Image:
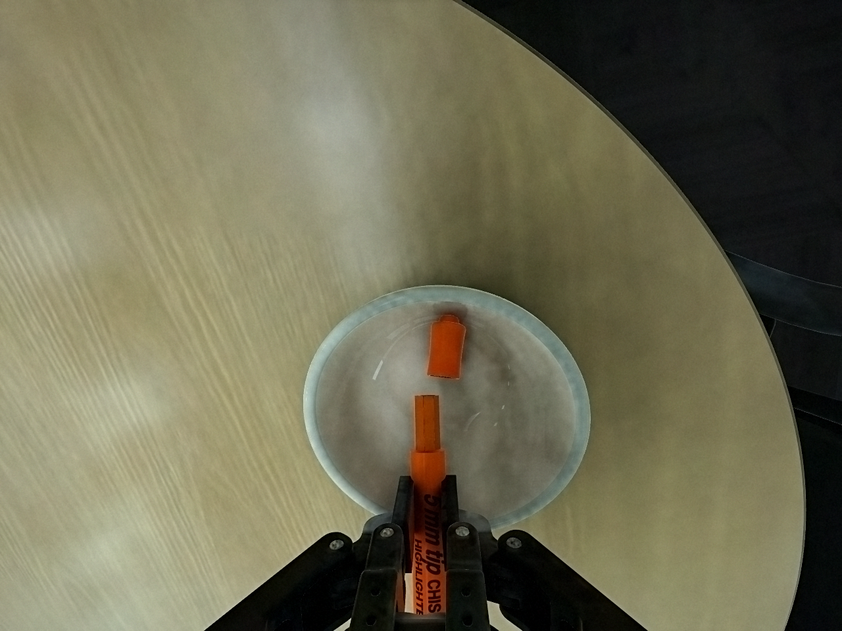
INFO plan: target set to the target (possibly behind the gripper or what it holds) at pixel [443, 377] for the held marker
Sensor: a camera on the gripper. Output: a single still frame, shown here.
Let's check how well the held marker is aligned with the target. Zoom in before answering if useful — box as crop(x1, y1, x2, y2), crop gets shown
crop(340, 350, 480, 490)
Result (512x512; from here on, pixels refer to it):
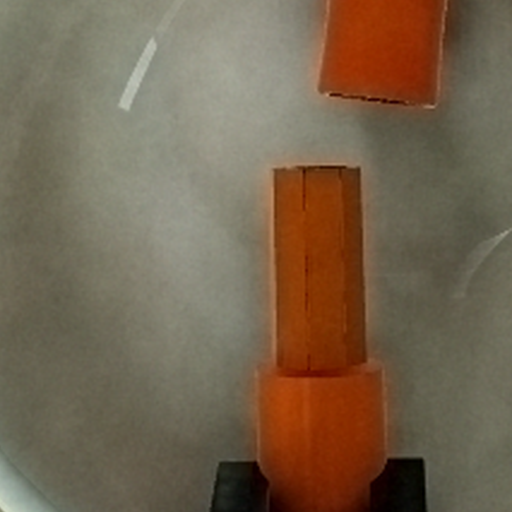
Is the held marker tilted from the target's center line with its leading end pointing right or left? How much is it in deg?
8° left
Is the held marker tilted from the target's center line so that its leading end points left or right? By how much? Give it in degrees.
8° left
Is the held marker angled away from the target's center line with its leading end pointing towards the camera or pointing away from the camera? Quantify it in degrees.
1° towards
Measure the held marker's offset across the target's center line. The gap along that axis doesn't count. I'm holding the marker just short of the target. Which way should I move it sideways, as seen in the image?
Right.
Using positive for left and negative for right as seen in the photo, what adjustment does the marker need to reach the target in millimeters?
-8 mm
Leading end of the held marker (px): (314, 167)
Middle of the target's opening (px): (376, 100)
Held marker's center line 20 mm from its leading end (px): (317, 313)
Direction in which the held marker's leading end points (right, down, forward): [-0.03, -0.98, 0.19]
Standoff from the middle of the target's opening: 11 mm
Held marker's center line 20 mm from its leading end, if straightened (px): (297, 312)
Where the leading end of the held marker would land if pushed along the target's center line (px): (322, 93)
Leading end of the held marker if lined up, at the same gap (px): (368, 174)
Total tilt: 8°
